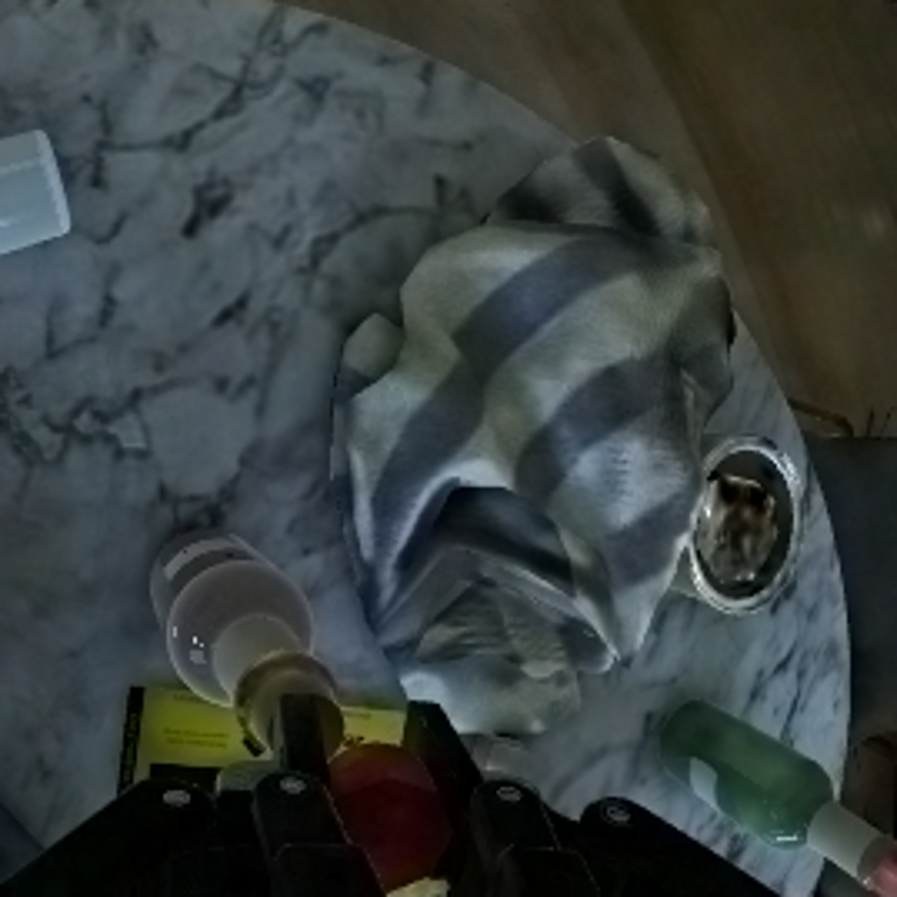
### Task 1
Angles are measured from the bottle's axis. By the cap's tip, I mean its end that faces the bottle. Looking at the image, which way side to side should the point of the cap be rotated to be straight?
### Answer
Left
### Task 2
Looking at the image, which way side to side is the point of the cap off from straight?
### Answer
Right
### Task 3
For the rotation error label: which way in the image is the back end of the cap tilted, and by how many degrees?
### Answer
Left, 8°
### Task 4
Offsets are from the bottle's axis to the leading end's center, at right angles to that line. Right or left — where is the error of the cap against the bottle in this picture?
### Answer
Right
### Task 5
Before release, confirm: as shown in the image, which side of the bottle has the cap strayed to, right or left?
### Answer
Right
